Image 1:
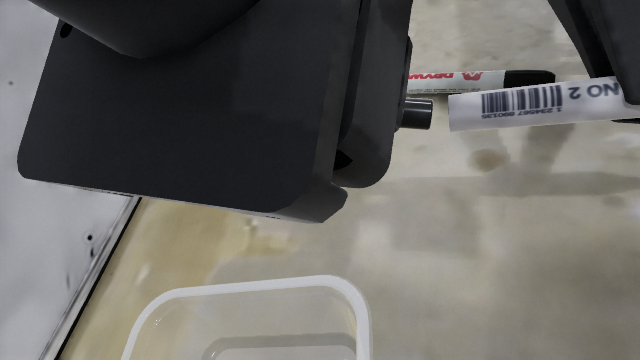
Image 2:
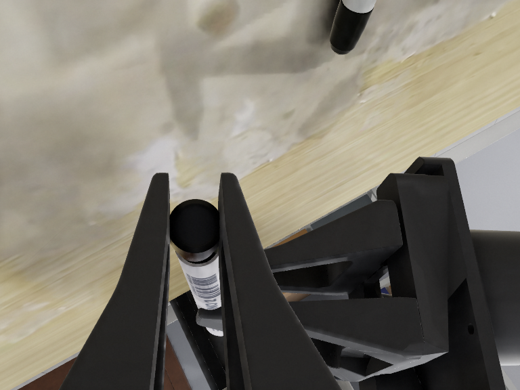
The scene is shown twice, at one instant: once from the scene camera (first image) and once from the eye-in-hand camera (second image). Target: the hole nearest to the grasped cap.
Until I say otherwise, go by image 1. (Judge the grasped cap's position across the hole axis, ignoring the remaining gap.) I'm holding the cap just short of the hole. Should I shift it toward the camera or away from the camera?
I should shift it away from the camera.
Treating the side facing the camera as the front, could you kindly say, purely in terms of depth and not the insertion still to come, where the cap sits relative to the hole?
In front of it
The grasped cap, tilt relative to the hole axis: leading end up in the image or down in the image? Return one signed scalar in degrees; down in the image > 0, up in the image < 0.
+10
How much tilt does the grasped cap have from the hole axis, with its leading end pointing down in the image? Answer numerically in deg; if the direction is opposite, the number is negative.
+10
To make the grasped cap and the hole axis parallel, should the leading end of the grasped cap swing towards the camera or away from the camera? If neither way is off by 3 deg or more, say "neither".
towards
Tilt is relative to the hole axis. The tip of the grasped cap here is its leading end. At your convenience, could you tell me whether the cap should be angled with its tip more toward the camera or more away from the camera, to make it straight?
Toward
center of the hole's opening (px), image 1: (449, 114)
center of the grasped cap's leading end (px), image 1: (431, 114)
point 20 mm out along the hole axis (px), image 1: (397, 119)
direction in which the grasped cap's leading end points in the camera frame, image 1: [0.97, 0.11, -0.22]
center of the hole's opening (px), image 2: (198, 244)
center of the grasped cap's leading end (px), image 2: (195, 241)
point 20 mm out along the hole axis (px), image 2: (190, 217)
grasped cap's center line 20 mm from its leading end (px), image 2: (195, 228)
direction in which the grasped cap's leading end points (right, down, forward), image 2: [-0.11, 0.24, 0.96]
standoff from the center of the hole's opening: 0.65 cm
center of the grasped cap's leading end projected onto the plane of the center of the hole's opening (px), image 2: (197, 249)
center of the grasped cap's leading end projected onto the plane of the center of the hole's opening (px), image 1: (449, 113)
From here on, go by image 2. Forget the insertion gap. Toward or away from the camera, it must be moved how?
Away from the camera
